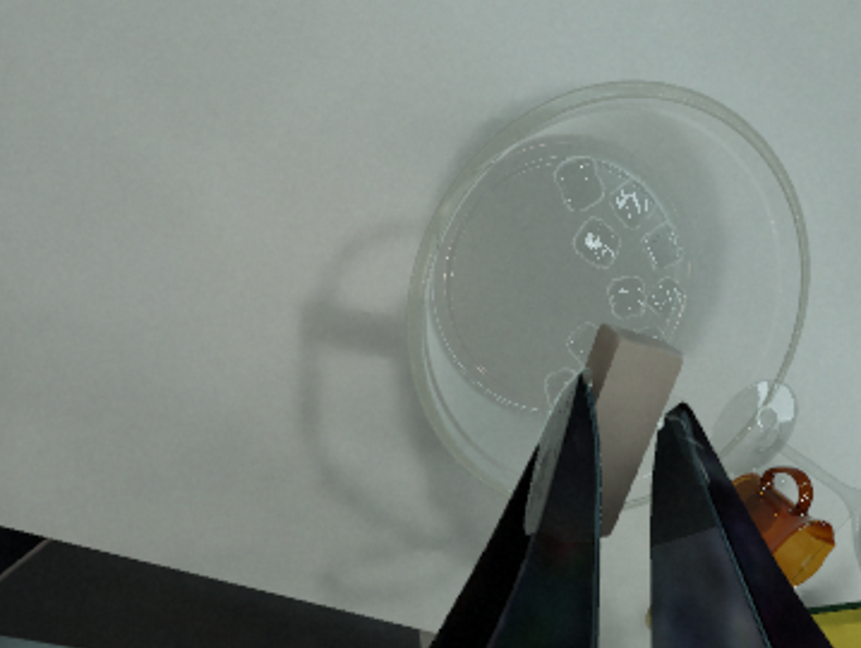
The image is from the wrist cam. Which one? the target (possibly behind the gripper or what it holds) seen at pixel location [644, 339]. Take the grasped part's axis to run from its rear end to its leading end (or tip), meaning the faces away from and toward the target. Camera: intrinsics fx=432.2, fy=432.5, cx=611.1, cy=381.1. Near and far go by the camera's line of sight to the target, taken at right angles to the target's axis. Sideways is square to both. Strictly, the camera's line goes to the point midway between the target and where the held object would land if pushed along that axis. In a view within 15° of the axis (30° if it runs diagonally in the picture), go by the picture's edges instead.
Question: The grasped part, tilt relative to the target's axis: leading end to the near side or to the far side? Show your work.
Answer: Leading end at (600, 427)
10 mm back along its center line: (613, 446)
If it were straight, that would be at (616, 447)
The difference has a component of 2.3 px to the near side
At about 3.32 px/mm, that's 2.3 / 3.32 = 0.7 mm
Its rear end leans asin(0.7 / 10) = 4° that way, so its leading end points to the far side
Final answer: far side
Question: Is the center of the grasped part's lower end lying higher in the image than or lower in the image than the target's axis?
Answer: lower
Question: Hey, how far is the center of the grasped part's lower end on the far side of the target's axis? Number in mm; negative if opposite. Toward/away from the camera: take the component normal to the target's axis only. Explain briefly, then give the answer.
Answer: Leading end at (600, 427), target at (644, 339)
Gap along the axis ≈ 40.6 mm
Pushed straight in, it lands at (554, 369)
Its miss has a component of 47.7 px to the near side
Scale that way ≈ 2.52 px/mm
Offset = 47.7 / 2.52 = 18.9 mm
Final answer: -18.9
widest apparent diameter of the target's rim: 426 px
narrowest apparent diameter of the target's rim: 362 px
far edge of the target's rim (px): (740, 435)
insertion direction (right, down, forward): [-0.40, -0.39, 0.83]
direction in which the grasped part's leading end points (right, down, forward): [-0.34, -0.36, 0.87]
